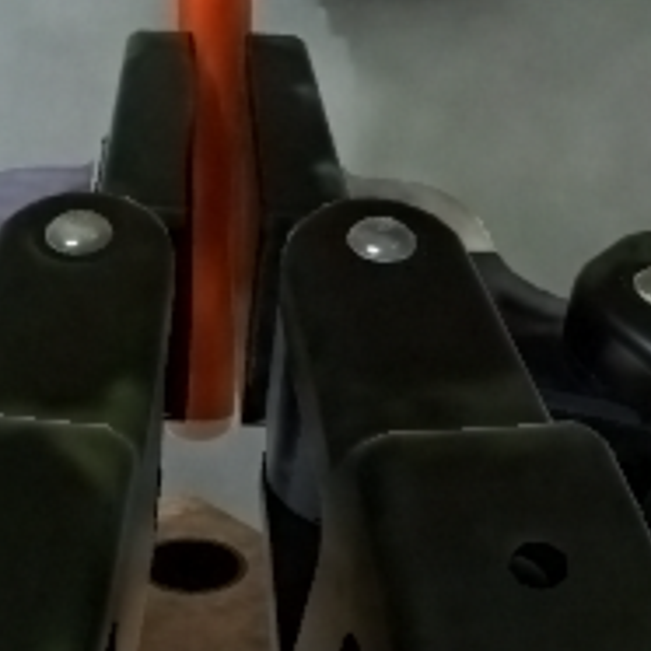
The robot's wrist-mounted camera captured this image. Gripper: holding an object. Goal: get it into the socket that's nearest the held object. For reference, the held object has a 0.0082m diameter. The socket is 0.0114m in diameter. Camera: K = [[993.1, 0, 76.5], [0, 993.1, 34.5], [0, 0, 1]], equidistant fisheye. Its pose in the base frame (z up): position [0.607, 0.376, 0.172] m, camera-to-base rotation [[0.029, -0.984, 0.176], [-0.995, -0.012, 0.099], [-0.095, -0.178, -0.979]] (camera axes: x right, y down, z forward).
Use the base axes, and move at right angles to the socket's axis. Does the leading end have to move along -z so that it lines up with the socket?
No
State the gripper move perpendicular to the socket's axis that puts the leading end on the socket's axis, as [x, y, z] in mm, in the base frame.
[-0.5, -0.1, 2.3]
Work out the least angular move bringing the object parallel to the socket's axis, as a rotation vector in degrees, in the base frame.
[0, -4, 1]
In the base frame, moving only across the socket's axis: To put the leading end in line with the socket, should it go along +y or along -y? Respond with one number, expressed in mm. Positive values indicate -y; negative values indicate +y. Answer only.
0.1
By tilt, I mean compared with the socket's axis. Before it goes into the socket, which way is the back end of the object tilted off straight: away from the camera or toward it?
The back end is tilted 4.0° away from the camera.
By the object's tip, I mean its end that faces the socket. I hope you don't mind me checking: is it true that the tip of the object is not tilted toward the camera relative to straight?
No
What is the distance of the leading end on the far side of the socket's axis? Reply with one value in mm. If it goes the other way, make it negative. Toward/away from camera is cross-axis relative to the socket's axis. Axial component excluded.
2.3
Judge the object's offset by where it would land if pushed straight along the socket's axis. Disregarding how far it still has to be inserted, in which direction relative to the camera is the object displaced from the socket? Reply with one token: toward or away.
away
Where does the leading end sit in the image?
(197,430)
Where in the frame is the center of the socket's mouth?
(191,564)
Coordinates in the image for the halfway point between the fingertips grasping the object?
(212,112)
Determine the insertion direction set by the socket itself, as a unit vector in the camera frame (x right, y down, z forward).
[-0.01, 1.00, 0.02]
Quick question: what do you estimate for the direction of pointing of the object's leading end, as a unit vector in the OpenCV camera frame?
[-0.03, 1.00, -0.04]
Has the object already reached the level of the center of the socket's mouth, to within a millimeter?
No
